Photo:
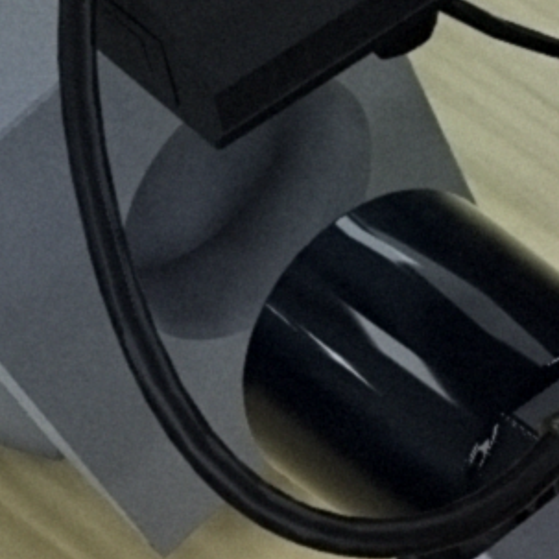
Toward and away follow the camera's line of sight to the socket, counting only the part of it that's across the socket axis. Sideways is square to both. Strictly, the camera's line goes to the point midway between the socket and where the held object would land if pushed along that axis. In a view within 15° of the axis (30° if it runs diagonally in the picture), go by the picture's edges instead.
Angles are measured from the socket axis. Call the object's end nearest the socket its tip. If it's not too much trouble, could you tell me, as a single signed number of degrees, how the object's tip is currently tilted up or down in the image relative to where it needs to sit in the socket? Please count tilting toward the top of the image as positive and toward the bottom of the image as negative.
-3°

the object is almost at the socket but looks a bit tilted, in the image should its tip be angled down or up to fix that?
its tip should be angled up.

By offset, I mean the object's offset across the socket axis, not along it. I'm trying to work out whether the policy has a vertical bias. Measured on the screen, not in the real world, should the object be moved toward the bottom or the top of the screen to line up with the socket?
Top

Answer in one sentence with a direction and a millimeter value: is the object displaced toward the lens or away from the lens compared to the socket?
It is displaced 9 mm toward the lens.

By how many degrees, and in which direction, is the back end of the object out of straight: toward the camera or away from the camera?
7°, toward the camera

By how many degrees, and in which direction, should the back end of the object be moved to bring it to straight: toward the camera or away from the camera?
7°, away from the camera
